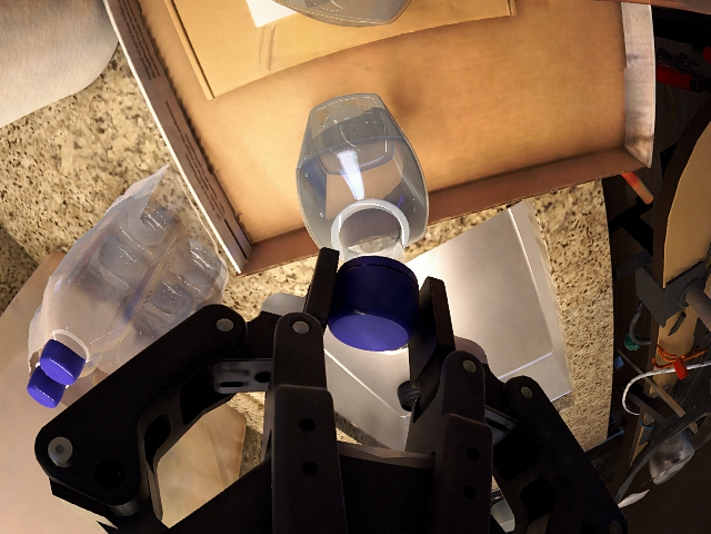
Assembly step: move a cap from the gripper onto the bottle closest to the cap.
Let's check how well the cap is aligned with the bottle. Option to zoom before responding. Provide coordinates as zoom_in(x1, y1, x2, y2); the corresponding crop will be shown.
zoom_in(280, 170, 440, 330)
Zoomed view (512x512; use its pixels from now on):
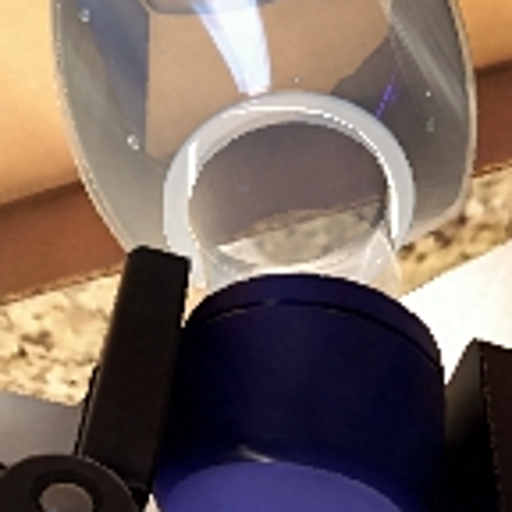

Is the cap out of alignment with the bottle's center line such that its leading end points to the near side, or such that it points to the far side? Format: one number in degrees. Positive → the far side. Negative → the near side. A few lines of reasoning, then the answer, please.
If it were straight, the cap would be seen about 40° from end-on
It's seen about 54° from end-on
Its rear end leans 54 - 40 = 14° to the far side, so its leading end points to the near side
=> -14

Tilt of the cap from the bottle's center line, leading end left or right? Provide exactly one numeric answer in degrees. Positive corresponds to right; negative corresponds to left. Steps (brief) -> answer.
Leading end at [311, 354]
20 mm back along its center line: [289, 508]
If it were straight, that would be at [332, 479]
The difference has a component of 47.7 px left
At about 9.76 px/mm, that's 47.7 / 9.76 = 4.9 mm
Its rear end leans asin(4.9 / 20) = 14° that way, so its leading end points right
=> 14

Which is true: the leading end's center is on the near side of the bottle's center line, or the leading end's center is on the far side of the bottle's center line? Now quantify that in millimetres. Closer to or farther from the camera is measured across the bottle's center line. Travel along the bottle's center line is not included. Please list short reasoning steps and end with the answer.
Leading end at [311, 354], bottle at [304, 291]
Gap along the axis ≈ 7.9 mm
Pushed straight on, it lands at [304, 312]
Its miss has a component of 21.0 px to the far side
Scale that way ≈ 6.74 px/mm
Offset = 21.0 / 6.74 = 3.1 mm
=> Far side, 3.1 mm
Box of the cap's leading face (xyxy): [181, 267, 443, 427]
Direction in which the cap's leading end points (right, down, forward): [0.15, -0.78, 0.61]
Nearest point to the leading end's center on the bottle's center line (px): [311, 332]
